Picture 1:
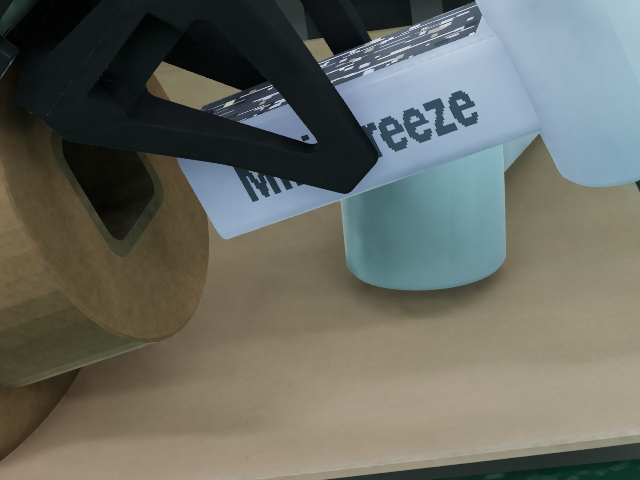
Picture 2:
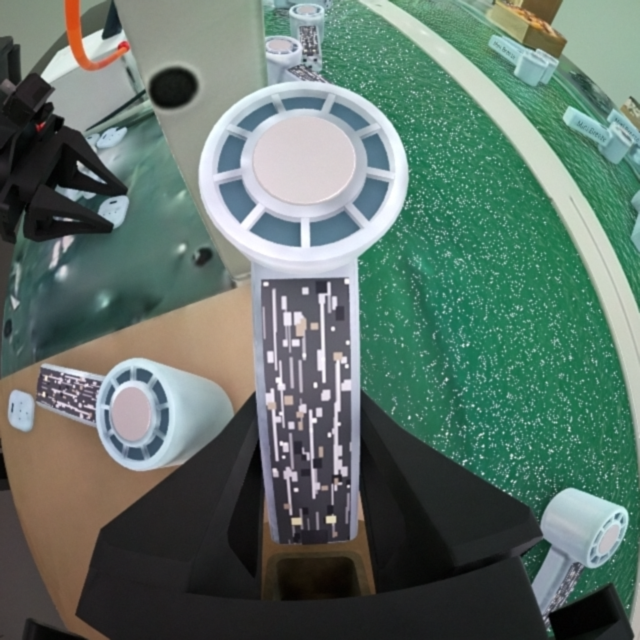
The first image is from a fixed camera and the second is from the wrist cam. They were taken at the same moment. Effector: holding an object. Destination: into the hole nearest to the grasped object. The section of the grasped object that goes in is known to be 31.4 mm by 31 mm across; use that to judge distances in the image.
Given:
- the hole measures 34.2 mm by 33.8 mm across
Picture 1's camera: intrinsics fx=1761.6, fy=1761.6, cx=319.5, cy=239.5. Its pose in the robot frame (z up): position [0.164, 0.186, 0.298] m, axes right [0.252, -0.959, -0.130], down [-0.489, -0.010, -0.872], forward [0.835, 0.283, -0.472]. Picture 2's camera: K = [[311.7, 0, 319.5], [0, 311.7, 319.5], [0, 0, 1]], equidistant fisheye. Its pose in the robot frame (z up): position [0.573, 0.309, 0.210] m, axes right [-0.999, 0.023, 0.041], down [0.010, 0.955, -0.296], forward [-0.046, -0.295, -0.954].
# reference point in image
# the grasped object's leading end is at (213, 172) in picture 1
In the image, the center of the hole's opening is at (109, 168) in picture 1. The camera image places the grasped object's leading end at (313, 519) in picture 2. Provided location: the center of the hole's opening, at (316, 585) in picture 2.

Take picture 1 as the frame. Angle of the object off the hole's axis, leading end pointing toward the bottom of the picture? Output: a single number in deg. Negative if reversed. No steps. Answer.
0
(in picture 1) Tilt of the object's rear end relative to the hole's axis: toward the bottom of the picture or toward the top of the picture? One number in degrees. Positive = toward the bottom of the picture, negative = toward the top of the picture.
0
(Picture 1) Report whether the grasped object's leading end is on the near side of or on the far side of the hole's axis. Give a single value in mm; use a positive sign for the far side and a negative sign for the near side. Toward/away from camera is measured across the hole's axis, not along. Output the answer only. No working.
+4.2
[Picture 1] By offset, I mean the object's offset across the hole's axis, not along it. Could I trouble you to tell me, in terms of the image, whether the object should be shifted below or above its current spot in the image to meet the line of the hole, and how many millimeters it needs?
Above, 11.4 mm
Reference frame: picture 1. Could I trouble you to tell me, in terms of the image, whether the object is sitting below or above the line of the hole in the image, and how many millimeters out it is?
Below, 11.4 mm
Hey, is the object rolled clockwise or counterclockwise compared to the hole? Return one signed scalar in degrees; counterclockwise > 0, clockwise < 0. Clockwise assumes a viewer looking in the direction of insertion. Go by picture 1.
+1
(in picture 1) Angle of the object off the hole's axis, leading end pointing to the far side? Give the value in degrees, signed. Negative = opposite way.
-1
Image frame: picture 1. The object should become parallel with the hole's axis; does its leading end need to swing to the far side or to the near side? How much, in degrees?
Far side, 1°
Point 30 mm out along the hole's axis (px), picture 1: (197, 134)
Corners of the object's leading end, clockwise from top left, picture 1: (203, 100), (254, 191), (224, 246), (170, 151)
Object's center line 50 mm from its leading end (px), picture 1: (372, 114)
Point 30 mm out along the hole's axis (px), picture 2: (315, 536)
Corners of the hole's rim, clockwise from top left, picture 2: (276, 557), (353, 555), (365, 612), (271, 616)
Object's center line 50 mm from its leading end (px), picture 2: (307, 401)
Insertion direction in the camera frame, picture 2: [0.01, 1.00, 0.05]
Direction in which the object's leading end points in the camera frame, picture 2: [0.03, 1.00, 0.04]
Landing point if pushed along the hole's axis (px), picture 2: (314, 565)
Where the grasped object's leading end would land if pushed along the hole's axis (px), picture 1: (130, 203)
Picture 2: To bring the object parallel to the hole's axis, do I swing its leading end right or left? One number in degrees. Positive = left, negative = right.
+1
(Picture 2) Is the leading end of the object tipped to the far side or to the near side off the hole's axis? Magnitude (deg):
Near side, 1°
